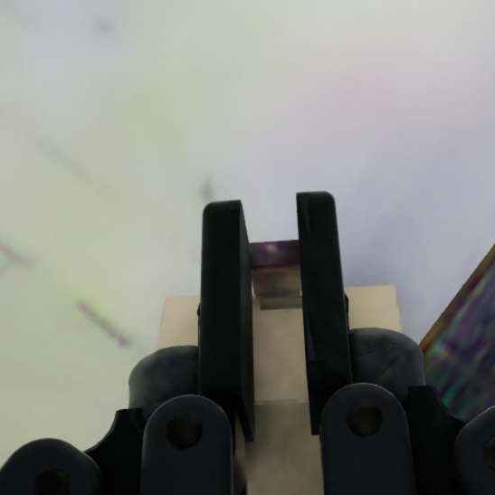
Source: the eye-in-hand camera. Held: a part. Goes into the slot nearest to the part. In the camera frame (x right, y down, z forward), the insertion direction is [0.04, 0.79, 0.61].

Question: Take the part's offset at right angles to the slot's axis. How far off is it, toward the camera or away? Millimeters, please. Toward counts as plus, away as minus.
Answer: -2.2 mm
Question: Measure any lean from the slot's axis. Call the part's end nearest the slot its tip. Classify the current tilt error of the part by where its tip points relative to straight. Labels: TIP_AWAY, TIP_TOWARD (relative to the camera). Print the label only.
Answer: TIP_AWAY
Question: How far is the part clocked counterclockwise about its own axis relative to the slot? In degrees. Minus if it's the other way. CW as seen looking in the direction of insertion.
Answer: 3
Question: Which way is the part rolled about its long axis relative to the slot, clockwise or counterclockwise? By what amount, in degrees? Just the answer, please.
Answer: counterclockwise, 3°
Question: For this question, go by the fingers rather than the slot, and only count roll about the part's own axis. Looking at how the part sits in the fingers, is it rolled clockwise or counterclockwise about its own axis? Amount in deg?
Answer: counterclockwise, 1°
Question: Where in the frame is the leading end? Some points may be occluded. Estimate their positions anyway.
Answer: (277, 294)
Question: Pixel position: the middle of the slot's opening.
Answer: (286, 303)
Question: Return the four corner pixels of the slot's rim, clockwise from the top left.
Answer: (259, 299), (313, 296), (313, 307), (259, 310)
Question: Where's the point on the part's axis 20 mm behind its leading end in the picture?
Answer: (274, 250)
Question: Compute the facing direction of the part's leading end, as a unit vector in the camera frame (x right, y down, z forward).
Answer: [-0.01, 0.47, 0.88]
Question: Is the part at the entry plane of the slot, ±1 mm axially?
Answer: yes
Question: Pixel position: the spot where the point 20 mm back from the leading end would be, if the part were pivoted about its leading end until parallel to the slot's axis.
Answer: (270, 217)
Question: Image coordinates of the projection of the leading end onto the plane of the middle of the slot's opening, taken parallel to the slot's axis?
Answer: (278, 297)
